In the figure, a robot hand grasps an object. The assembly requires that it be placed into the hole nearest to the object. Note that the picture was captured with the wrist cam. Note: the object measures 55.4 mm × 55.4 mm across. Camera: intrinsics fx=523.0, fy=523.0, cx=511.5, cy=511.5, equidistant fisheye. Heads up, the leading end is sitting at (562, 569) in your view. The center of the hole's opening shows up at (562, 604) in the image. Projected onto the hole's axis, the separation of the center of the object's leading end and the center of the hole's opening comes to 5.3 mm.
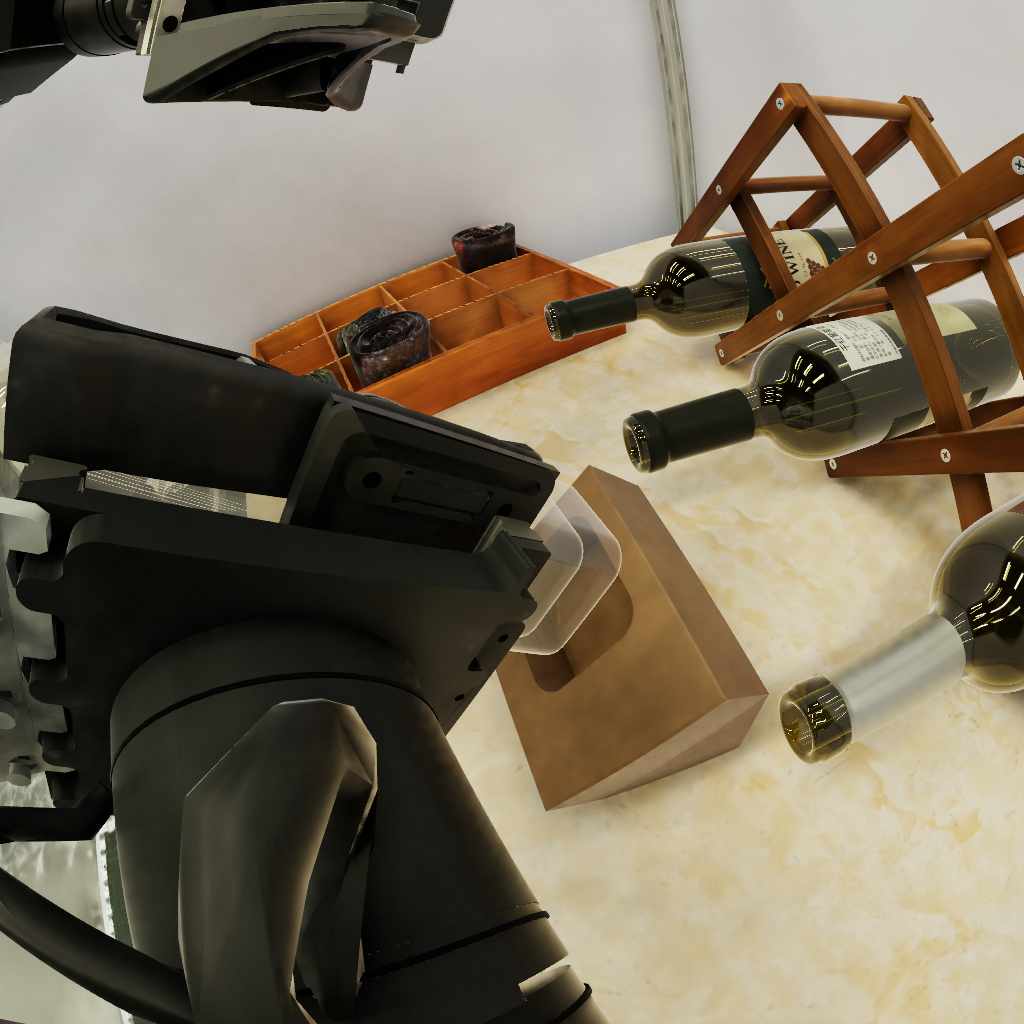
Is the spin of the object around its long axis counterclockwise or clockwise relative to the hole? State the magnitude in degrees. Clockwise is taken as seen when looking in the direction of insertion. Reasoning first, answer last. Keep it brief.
Across its leading end, its midline runs from (528, 616) to (598, 516)
Matched to the hole, that would run from (525, 608) to (603, 524)
So it's rolled about 10° counterclockwise
Answer: Counterclockwise, 10 degrees
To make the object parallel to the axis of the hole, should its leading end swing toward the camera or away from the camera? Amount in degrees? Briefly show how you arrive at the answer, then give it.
If it were straight, the object would be seen about 46° from end-on
It's seen about 50° from end-on
Its back end leans 50 - 46 = 4° away from the camera, so its leading end points toward the camera
Answer: Away, 4 degrees
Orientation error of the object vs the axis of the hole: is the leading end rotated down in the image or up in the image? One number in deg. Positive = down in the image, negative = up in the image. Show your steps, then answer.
Leading end at (562, 569)
10 mm back along its center line: (543, 564)
If it were straight, that would be at (543, 565)
The difference has a component of 0.7 px up in the image
At about 2.6 px/mm, that's 0.7 / 2.6 = 0.3 mm
Its back end leans asin(0.3 / 10) = 2° that way, so its leading end points down in the image
Answer: 2
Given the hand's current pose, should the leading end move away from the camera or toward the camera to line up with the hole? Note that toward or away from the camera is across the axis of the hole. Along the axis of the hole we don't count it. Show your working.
Leading end at (562, 569), hole at (562, 604)
Gap along the axis ≈ 5.3 mm
Pushed straight in, it lands at (571, 571)
Its miss has a component of 2.9 px toward the camera
Scale that way ≈ 1.73 px/mm
Offset = 2.9 / 1.73 = 1.7 mm
Answer: Away
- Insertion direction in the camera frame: [0.77, 0.22, 0.60]
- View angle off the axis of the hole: 46 degrees
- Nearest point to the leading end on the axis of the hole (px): (552, 602)
